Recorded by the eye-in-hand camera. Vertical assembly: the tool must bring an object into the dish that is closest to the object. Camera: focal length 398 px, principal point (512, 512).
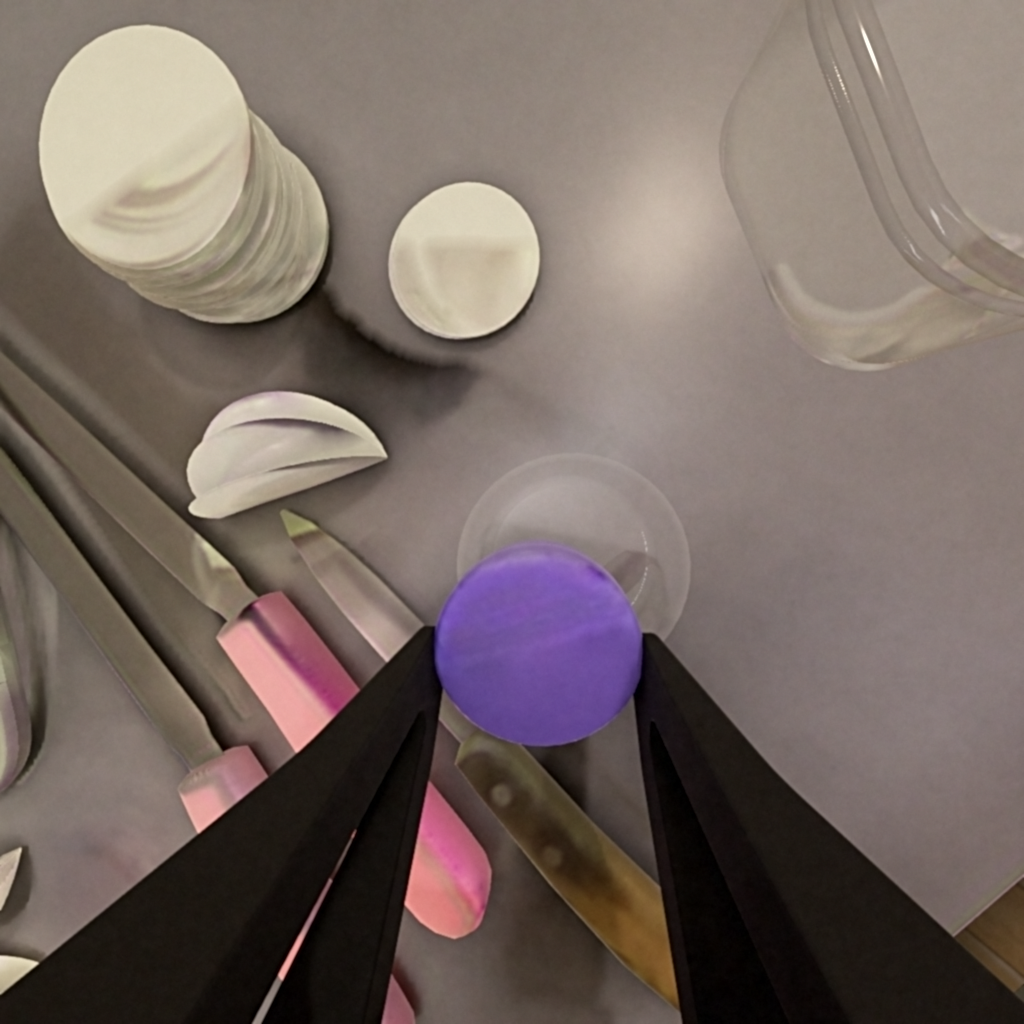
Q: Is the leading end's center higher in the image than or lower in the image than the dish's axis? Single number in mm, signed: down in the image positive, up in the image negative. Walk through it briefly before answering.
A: Leading end at (537, 616), dish at (570, 569)
Gap along the axis ≈ 10.9 mm
Pushed straight in, it lands at (538, 603)
Its miss has a component of 34.4 px down in the image
Scale that way ≈ 3.77 px/mm
Offset = 34.4 / 3.77 = 9.1 mm
Answer: 9.1
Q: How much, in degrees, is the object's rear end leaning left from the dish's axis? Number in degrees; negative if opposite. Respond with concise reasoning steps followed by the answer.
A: Leading end at (537, 616)
10 mm back along its center line: (537, 635)
If it were straight, that would be at (536, 632)
The difference has a component of 0.2 px right
At about 4.75 px/mm, that's 0.2 / 4.75 = 0.0 mm
Its rear end leans asin(0.0 / 10) = 0° that way
Answer: 0
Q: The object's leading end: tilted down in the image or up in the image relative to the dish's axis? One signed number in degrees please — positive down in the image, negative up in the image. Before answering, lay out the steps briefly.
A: Leading end at (537, 616)
10 mm back along its center line: (537, 635)
If it were straight, that would be at (536, 632)
The difference has a component of 3.8 px down in the image
At about 4.63 px/mm, that's 3.8 / 4.63 = 0.8 mm
Its rear end leans asin(0.8 / 10) = 5° that way, so its leading end points up in the image
Answer: -5
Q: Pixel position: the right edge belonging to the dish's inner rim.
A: (684, 571)
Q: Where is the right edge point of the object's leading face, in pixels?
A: (619, 618)
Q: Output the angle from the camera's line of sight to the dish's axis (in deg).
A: 12
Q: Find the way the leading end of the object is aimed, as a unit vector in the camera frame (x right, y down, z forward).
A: [0.08, -0.15, 0.99]
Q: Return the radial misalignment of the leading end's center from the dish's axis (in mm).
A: 12.3
